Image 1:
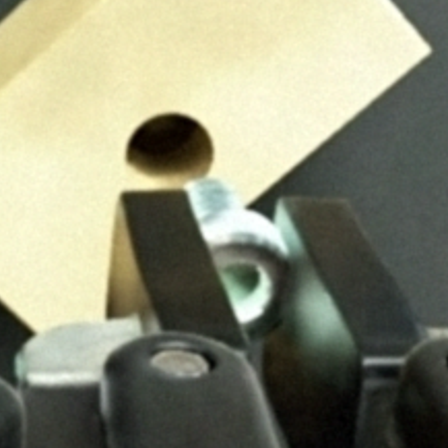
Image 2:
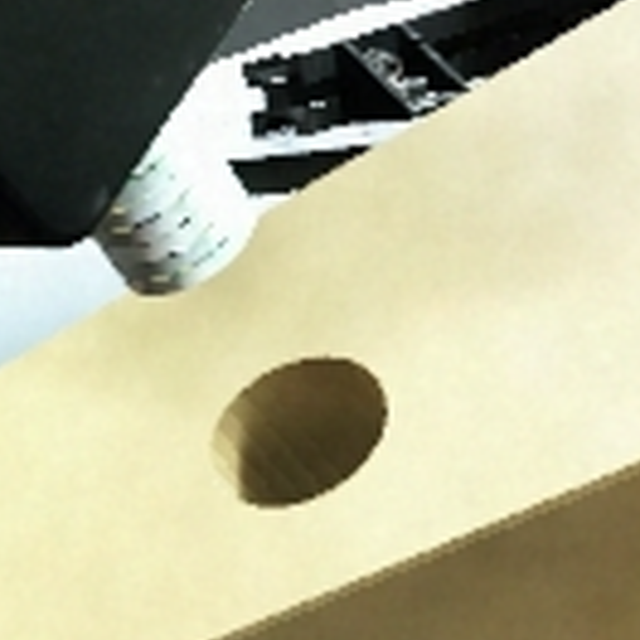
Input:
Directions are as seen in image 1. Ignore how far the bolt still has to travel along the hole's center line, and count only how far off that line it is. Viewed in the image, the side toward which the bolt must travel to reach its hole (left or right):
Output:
Left
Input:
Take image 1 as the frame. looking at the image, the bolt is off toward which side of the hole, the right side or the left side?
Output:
the right side
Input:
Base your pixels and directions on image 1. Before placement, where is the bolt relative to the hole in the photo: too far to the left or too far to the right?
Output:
It's too far to the right.
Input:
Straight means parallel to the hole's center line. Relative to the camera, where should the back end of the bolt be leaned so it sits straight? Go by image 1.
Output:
Away from the camera
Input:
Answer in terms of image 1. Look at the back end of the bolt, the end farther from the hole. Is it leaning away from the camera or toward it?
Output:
Toward it
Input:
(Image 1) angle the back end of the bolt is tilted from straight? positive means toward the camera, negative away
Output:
+4°
